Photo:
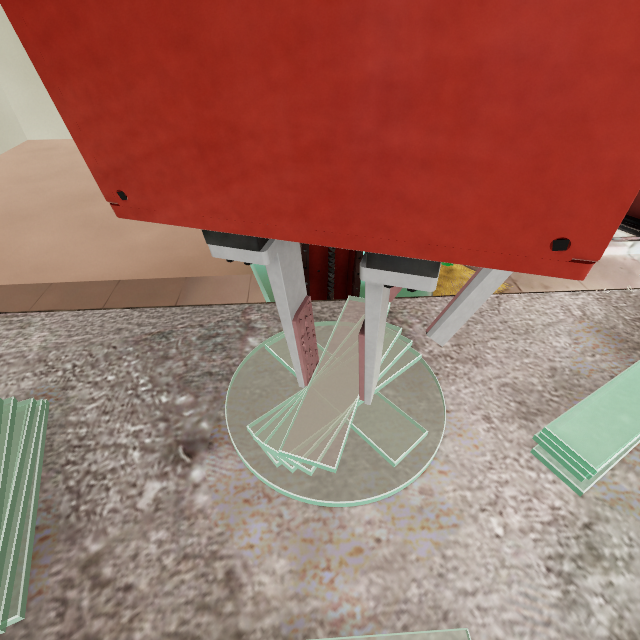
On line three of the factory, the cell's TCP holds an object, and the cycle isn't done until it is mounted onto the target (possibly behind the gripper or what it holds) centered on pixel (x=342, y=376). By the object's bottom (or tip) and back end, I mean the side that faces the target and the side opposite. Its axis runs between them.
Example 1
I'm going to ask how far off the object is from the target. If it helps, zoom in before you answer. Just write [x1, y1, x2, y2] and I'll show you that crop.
[110, 260, 450, 600]
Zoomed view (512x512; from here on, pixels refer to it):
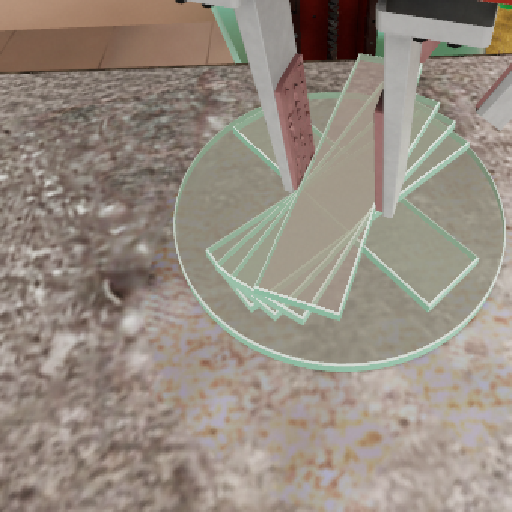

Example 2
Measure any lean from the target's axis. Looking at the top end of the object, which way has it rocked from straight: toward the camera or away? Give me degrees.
Toward the camera, 4°

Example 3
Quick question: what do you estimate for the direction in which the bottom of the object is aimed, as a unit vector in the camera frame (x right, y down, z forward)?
[0.08, 0.72, 0.69]

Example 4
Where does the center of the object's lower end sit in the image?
[352, 164]

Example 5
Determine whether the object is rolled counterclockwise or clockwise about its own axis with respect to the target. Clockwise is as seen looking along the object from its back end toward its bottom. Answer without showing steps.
Counterclockwise

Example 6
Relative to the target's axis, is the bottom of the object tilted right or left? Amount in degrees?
Right, 4°

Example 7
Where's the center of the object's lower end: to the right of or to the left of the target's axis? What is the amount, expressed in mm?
0 mm

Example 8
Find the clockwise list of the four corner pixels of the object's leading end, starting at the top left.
[359, 60], [421, 70], [340, 321], [255, 293]

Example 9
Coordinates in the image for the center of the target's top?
[350, 175]

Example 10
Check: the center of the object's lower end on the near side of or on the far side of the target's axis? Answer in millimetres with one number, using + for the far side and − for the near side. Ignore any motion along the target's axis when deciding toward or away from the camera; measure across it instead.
0

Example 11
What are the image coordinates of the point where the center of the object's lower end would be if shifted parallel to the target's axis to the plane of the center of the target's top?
[351, 176]
